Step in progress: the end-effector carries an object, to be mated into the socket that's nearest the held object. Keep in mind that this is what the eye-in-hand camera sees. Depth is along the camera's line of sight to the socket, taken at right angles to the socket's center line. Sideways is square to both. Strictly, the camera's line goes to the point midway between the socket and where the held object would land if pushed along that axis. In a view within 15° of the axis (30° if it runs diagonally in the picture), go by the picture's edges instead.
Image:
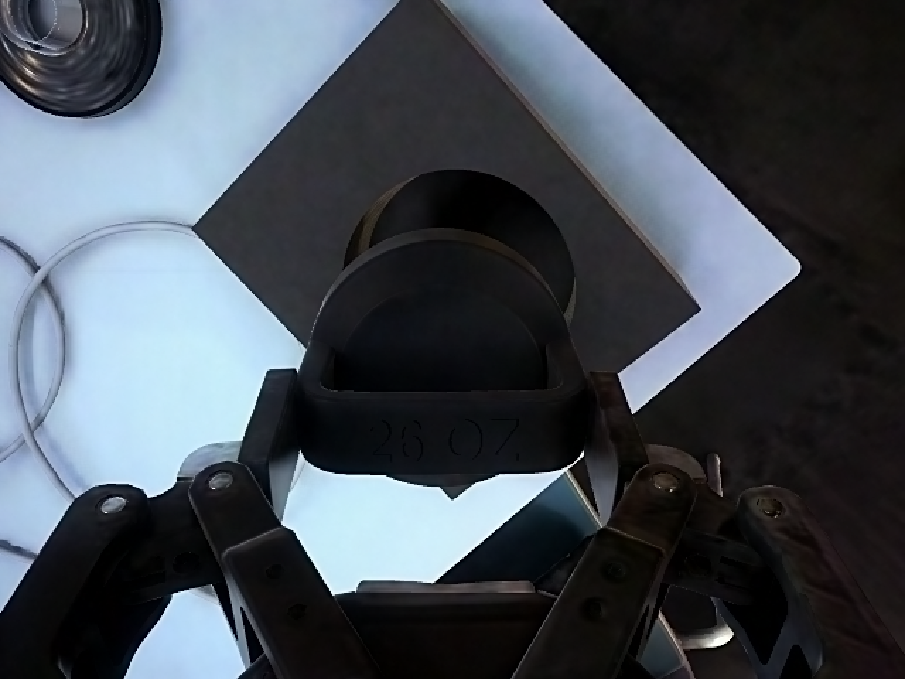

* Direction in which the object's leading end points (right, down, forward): [-0.02, -0.35, 0.94]
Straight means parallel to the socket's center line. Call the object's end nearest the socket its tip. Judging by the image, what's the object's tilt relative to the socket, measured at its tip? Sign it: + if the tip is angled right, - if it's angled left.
-10°
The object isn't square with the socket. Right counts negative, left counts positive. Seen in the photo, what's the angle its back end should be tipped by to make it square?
10°
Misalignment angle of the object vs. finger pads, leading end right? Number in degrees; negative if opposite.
0
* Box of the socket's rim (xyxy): [342, 169, 574, 398]
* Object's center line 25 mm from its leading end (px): (441, 385)
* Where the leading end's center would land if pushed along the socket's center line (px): (455, 323)
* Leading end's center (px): (440, 351)
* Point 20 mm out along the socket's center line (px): (446, 304)
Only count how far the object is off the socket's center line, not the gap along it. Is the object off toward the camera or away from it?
away
